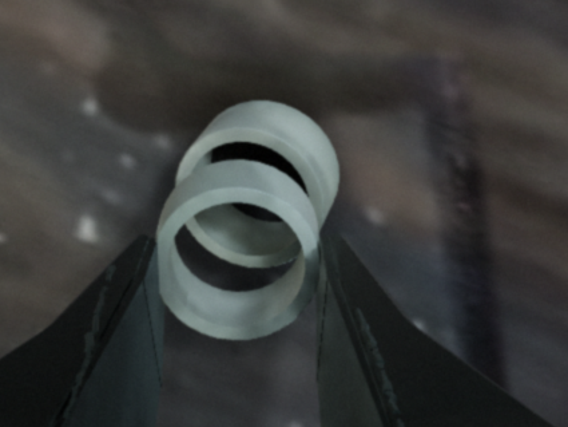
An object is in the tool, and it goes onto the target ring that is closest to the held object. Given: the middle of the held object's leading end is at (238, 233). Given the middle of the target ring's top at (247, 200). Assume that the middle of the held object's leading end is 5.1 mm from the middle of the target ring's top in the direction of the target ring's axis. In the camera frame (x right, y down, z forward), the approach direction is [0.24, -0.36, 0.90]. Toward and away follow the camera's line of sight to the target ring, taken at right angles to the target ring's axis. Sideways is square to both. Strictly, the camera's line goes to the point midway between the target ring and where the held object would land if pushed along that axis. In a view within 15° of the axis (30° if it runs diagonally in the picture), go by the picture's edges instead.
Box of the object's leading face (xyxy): [158, 158, 318, 305]
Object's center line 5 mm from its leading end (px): (237, 249)
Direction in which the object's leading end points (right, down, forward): [-0.02, -0.32, 0.95]
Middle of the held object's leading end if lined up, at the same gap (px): (237, 216)
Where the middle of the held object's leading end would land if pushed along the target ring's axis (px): (249, 216)

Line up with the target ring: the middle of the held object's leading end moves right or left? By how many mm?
Left, 1.3 mm

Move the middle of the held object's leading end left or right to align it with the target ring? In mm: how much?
Left, 1.3 mm

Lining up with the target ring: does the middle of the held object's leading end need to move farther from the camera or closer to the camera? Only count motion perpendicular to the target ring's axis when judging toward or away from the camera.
Closer

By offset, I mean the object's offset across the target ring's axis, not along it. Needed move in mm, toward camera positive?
2.1 mm

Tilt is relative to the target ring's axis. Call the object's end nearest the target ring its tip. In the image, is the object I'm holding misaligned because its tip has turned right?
No

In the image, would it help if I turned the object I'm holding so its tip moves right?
Yes

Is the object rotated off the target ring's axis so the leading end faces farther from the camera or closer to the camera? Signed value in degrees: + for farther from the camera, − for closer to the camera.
10

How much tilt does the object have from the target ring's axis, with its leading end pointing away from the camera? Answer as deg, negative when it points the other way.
10
